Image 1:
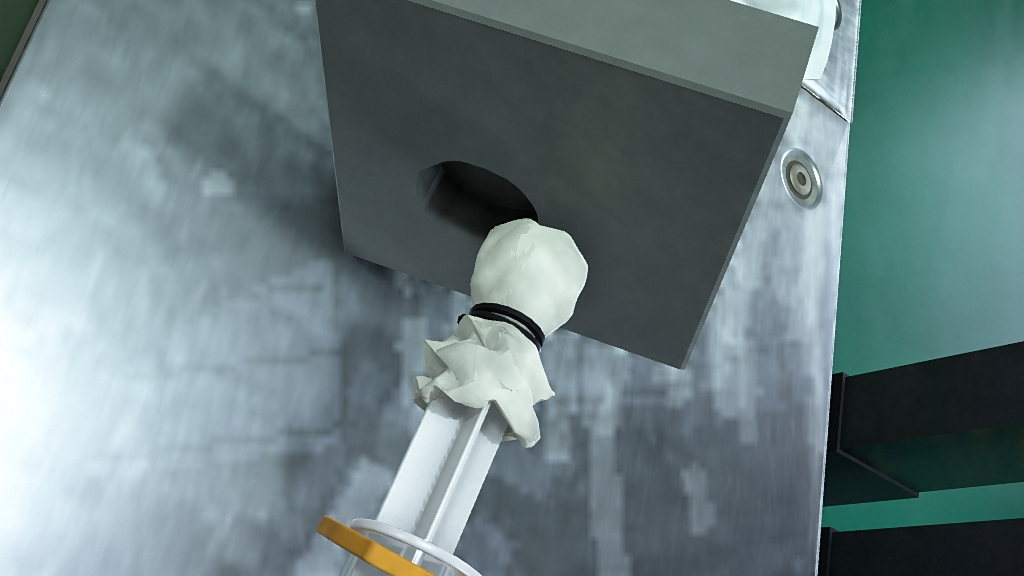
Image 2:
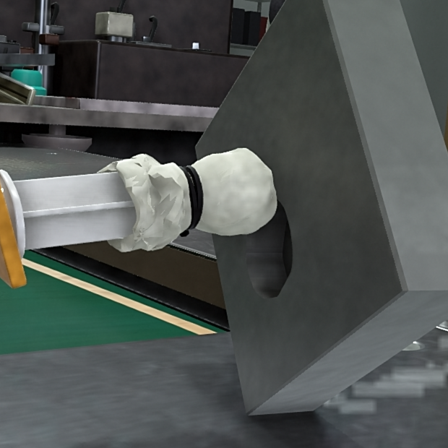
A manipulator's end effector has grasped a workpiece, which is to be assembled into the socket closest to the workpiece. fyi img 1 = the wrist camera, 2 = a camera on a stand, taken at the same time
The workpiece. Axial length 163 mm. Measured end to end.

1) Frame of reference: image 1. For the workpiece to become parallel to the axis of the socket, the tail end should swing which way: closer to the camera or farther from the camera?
Closer
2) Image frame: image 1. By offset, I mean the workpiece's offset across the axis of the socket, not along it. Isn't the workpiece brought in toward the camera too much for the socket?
Yes
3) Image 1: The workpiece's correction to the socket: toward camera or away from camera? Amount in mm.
Away from camera, 9.5 mm.
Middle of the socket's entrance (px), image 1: [477, 208]
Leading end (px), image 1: [549, 236]
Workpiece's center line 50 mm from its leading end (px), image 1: [435, 493]
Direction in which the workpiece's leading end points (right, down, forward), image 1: [0.37, -0.84, 0.40]
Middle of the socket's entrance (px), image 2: [267, 248]
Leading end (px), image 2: [268, 190]
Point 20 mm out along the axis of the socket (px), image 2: [189, 248]
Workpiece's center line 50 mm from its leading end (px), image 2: [51, 213]
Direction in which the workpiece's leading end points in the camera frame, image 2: [0.90, -0.13, 0.41]
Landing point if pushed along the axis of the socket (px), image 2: [289, 191]
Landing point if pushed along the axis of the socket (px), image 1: [558, 213]
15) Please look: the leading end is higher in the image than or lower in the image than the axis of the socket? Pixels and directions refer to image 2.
Higher
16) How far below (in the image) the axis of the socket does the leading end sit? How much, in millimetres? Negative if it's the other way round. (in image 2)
-13.4
